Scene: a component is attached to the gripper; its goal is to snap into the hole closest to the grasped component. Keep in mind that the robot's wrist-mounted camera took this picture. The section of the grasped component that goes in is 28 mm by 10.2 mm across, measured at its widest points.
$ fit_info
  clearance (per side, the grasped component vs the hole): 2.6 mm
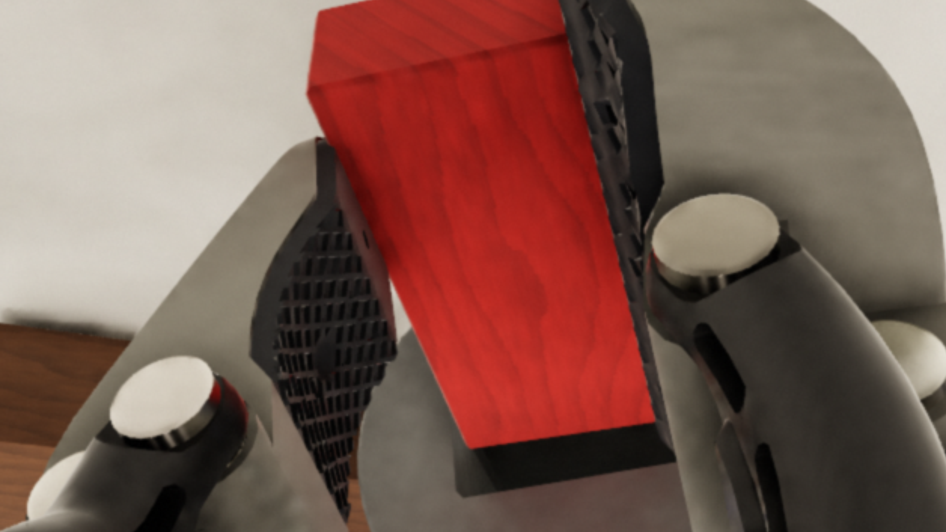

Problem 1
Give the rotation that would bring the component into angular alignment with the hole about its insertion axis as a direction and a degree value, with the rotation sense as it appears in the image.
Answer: anticlockwise 2 deg

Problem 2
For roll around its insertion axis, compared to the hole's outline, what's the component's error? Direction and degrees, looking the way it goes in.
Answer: Clockwise 2°

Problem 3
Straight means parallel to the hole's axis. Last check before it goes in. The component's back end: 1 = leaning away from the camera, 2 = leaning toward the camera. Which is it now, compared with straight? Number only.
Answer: 1
